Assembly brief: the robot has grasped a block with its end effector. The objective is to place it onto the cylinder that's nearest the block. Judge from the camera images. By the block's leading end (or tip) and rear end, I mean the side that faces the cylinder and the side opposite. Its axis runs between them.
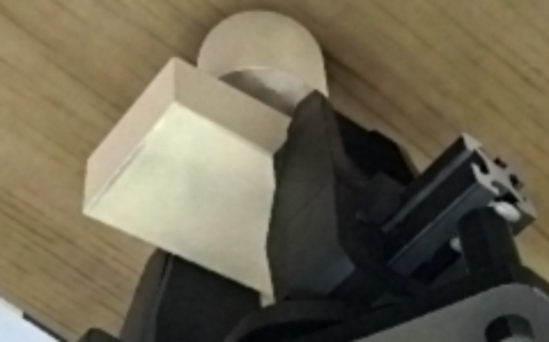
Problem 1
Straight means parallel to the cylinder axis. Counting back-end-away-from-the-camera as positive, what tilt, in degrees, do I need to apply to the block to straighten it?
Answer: -9.3 degrees
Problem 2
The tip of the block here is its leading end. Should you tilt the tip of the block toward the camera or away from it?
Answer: away
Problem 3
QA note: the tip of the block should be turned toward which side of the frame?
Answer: Right
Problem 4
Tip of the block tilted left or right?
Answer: Left
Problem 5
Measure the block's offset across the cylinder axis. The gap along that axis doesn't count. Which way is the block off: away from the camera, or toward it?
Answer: away
